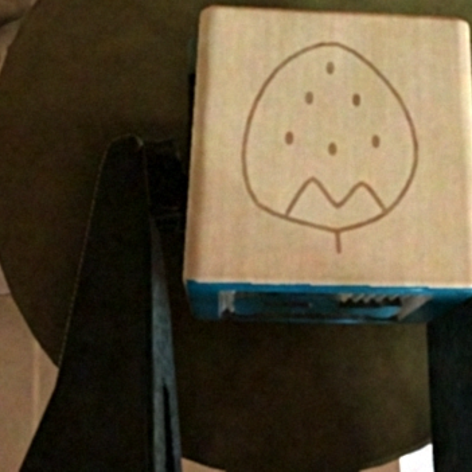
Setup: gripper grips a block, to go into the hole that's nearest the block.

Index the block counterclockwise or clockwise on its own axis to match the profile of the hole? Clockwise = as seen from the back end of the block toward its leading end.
Counterclockwise

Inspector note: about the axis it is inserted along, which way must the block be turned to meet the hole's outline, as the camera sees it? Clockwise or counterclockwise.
counterclockwise

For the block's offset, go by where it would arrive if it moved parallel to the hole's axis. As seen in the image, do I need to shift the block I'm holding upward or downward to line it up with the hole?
upward

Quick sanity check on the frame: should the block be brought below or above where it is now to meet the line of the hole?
Above

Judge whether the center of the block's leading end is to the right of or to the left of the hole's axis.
Left

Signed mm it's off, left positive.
1.5 mm

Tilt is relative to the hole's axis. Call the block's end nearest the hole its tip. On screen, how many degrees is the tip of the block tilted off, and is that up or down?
3°, down

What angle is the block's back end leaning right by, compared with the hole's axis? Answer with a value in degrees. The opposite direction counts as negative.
-8
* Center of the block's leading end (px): [312, 205]
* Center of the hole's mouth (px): [303, 148]
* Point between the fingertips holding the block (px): [319, 154]
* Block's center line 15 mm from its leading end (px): [323, 176]
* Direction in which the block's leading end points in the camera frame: [-0.11, 0.39, 0.92]
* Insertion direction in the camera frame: [-0.25, 0.33, 0.91]
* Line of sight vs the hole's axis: 19°
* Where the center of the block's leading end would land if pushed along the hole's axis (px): [293, 220]
